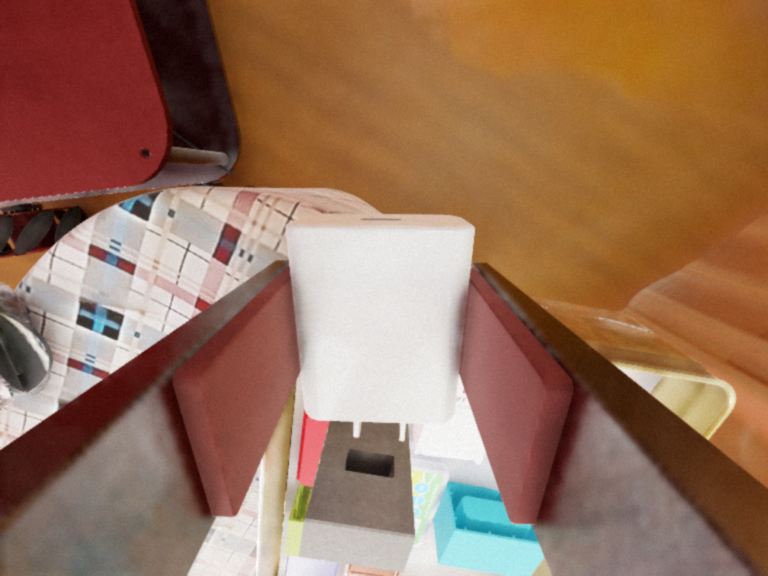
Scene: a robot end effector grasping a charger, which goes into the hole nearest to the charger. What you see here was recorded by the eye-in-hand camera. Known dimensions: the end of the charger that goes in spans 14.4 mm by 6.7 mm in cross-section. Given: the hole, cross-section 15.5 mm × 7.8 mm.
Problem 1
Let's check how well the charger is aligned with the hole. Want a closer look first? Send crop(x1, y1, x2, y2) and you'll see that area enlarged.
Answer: crop(170, 200, 540, 570)
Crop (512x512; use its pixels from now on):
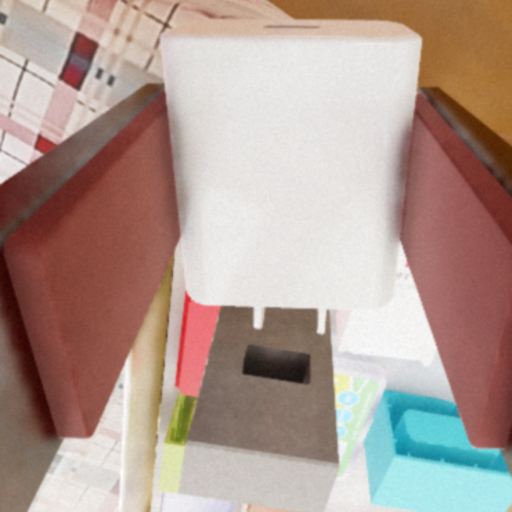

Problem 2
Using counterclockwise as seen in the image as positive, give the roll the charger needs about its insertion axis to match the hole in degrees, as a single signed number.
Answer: 2.6

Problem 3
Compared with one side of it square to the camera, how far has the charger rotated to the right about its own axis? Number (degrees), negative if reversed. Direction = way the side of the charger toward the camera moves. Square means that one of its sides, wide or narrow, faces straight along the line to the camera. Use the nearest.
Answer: -4.7

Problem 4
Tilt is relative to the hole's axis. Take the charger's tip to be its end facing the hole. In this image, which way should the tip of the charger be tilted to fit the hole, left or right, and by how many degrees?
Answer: Left, 10.4 degrees

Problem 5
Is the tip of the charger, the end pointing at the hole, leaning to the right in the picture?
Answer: Yes

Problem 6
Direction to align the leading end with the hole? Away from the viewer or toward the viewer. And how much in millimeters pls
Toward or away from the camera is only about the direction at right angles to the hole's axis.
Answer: Away, 4.6 mm

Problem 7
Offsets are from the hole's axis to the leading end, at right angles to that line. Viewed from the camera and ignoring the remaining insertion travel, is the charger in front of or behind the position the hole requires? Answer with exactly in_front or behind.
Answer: in_front

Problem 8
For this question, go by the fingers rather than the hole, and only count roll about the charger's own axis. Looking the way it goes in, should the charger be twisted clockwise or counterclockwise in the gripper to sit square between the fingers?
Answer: It should be twisted counterclockwise in the gripper.

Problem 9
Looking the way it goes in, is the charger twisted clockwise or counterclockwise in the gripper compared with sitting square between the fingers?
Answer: It's twisted clockwise in the gripper.

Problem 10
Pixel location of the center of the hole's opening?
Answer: (277, 363)

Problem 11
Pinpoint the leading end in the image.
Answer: (290, 325)

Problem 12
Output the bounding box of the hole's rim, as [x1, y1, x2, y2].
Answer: [241, 343, 310, 385]

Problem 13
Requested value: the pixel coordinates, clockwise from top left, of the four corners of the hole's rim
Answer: (246, 343), (310, 354), (310, 385), (241, 373)

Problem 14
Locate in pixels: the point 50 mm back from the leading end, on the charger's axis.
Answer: (290, 91)

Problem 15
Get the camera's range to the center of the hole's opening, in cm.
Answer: 11.2 cm

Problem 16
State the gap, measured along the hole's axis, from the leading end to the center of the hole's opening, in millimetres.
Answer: 16.7 mm

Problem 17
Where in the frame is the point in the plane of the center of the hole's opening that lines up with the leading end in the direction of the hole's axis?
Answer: (276, 382)

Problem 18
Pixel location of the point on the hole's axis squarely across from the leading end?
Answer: (290, 308)
